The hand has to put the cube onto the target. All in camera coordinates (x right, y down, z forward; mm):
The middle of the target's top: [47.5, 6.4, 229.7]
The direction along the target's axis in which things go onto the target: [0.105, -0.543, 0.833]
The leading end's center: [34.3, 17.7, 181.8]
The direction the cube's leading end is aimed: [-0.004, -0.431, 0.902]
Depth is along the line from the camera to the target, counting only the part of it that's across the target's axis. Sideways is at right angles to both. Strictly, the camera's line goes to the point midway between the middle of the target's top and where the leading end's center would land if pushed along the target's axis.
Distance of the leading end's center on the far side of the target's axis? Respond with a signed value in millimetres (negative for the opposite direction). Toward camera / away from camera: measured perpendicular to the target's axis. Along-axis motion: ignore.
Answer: -18

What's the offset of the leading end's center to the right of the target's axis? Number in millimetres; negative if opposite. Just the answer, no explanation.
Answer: -5

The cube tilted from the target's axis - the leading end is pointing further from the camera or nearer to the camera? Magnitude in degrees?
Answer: 6 degrees further

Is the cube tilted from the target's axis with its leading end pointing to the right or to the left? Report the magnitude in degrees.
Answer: 7 degrees left
